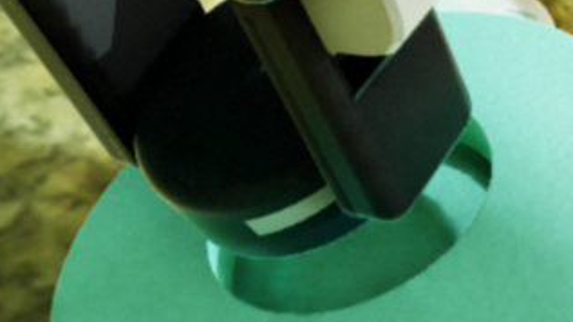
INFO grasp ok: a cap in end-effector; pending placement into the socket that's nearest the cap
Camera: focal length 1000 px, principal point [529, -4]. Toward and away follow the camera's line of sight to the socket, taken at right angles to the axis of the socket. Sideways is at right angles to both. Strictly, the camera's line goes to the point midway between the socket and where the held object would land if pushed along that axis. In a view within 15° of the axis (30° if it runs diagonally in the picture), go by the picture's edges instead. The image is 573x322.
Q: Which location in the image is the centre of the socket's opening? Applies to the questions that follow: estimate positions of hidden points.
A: [349, 191]

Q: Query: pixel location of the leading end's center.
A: [314, 131]

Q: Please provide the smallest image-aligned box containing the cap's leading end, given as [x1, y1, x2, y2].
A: [187, 22, 444, 260]

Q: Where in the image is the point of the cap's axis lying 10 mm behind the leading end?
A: [279, 89]

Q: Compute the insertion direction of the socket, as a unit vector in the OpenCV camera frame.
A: [0.23, 0.81, 0.54]

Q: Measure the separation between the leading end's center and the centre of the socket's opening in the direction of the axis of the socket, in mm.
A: 7.3 mm

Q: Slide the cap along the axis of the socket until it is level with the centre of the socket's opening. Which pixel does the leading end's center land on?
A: [331, 167]

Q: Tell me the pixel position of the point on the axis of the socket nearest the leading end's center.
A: [332, 154]

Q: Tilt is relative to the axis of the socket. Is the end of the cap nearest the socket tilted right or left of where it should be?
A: right

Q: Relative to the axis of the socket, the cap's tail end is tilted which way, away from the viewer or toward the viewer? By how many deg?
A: toward, 8°

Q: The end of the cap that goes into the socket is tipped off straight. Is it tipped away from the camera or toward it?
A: away

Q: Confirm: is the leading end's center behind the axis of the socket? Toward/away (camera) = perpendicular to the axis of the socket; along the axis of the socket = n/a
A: yes
